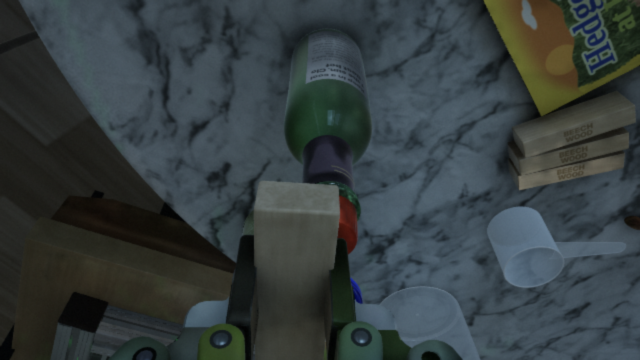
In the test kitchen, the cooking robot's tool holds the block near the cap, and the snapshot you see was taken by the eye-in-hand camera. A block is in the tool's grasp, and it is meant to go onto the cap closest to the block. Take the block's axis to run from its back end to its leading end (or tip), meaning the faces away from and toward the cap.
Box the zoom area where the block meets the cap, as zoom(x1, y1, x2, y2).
zoom(200, 140, 420, 360)
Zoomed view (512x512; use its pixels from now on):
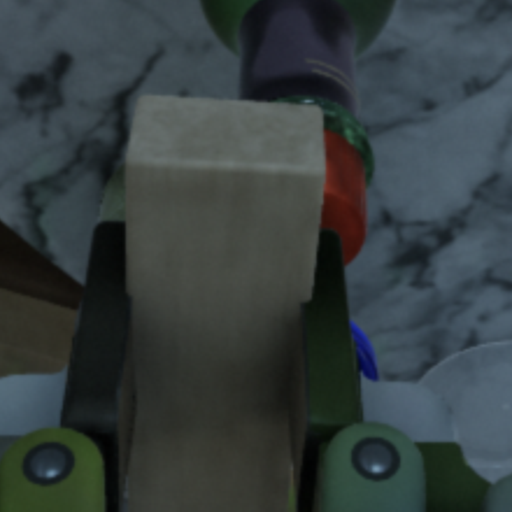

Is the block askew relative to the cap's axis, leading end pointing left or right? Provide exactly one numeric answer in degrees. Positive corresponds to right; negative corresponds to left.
-1

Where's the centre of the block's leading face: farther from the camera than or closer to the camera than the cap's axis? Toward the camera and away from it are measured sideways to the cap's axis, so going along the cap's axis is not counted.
Closer

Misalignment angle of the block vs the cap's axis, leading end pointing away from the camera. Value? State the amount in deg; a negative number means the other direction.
+3

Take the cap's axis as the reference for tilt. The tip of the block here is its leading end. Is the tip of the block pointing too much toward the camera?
No

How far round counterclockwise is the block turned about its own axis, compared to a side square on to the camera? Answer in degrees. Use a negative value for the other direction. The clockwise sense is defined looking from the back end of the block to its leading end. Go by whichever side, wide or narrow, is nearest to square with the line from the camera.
-1

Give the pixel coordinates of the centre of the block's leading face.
(219, 297)

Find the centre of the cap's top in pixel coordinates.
(301, 235)

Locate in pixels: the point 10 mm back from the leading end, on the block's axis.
(218, 346)

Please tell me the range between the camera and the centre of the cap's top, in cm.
20.0 cm

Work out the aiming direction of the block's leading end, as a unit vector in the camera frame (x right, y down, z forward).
[-0.02, -0.56, 0.83]

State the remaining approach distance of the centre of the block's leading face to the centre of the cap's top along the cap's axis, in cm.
2.22 cm

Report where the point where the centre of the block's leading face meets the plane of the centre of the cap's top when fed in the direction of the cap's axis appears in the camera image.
(225, 200)
